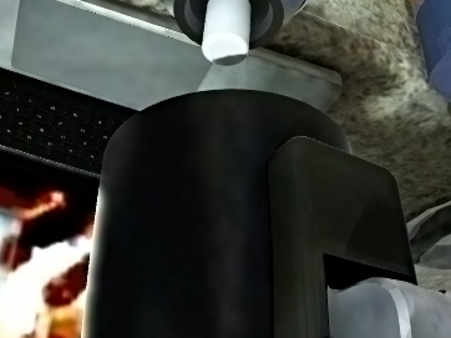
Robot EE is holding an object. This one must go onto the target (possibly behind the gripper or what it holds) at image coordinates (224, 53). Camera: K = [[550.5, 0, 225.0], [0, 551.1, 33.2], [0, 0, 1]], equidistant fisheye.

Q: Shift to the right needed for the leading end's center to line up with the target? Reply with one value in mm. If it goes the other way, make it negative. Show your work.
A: Leading end at (227, 173), target at (224, 53)
Gap along the axis ≈ 36.5 mm
Pushed straight on, it lands at (237, 44)
Its miss has a component of 11.9 px to the right
Scale that way ≈ 4.0 px/mm
Offset = 11.9 / 4.0 = 3.0 mm
=> -3.0
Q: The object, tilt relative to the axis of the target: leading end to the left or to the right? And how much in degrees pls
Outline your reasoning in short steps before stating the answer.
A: Leading end at (227, 173)
30 mm back along its center line: (232, 310)
If it were straight, that would be at (216, 314)
The difference has a component of 15.1 px to the right
At about 5.65 px/mm, that's 15.1 / 5.65 = 2.7 mm
Its rear end leans asin(2.7 / 30) = 5° that way, so its leading end points to the left
=> left, 5°
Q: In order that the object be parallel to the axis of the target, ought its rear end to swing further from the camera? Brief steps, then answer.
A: Leading end at (227, 173)
30 mm back along its center line: (232, 310)
If it were straight, that would be at (216, 314)
The difference has a component of 4.0 px nearer to the camera
At about 1.44 px/mm, that's 4.0 / 1.44 = 2.8 mm
Its rear end leans asin(2.8 / 30) = 5° that way, so its leading end points further from the camera
=> yes
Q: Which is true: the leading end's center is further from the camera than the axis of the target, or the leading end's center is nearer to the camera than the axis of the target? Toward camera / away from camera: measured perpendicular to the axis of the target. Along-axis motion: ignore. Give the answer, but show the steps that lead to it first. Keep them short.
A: Leading end at (227, 173), target at (224, 53)
Gap along the axis ≈ 36.5 mm
Pushed straight on, it lands at (237, 44)
Its miss has a component of 9.2 px nearer to the camera
Scale that way ≈ 2.71 px/mm
Offset = 9.2 / 2.71 = 3.4 mm
=> nearer
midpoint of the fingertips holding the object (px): (242, 225)
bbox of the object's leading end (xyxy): [103, 88, 350, 232]
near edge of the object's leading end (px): (235, 88)
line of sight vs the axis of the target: 48°
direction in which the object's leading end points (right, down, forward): [-0.03, -0.65, 0.76]
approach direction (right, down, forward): [0.07, -0.71, 0.70]
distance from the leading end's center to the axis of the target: 4.5 mm
